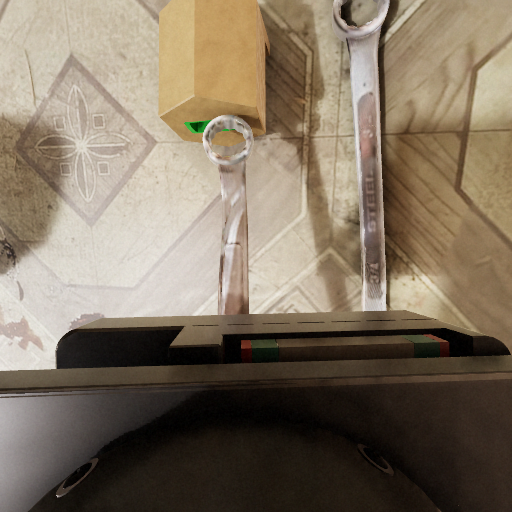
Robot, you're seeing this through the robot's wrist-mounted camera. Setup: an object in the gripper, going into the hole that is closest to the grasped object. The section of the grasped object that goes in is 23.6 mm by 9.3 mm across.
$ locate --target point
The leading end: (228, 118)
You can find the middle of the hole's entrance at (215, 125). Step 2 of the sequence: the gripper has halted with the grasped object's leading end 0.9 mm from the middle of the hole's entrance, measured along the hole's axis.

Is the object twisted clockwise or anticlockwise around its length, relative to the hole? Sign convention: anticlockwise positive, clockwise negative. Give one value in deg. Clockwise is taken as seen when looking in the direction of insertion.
-11.9
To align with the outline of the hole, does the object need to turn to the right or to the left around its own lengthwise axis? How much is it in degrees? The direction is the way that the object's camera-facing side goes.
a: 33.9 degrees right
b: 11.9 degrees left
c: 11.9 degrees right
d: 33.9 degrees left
b
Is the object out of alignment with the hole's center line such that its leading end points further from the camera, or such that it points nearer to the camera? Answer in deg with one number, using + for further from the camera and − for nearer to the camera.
3.0
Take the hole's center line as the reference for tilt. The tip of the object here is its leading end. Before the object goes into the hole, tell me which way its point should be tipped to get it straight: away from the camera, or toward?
Toward
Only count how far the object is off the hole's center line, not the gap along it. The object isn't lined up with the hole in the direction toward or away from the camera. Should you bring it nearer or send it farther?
Farther
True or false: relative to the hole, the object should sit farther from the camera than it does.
True
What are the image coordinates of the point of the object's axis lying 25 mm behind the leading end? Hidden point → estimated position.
(229, 169)
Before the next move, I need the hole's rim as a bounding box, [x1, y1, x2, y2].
[188, 118, 241, 132]
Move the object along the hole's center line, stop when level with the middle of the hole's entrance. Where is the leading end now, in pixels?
(228, 116)
